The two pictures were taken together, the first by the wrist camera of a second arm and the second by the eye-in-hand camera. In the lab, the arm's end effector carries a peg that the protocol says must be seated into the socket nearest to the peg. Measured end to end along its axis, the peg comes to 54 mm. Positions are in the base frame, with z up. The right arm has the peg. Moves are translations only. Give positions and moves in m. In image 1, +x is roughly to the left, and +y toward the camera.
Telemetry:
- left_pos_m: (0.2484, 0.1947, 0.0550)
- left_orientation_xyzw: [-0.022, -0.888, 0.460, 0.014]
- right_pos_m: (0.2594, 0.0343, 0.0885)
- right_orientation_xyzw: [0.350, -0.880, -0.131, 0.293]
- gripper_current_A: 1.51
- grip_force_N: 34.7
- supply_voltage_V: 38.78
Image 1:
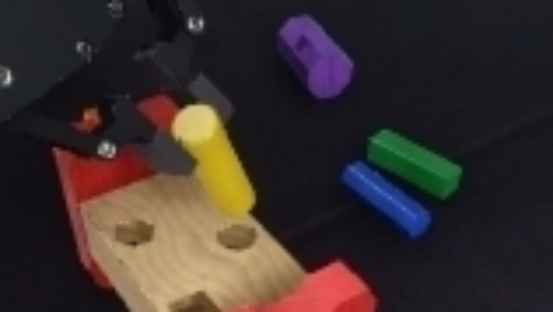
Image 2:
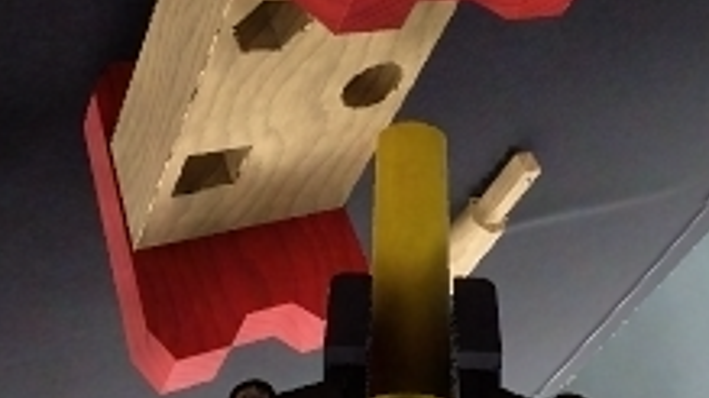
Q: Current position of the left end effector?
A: (0.2484, 0.1947, 0.0550)
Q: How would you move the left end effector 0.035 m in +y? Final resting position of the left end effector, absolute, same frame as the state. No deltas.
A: (0.2484, 0.2297, 0.0550)
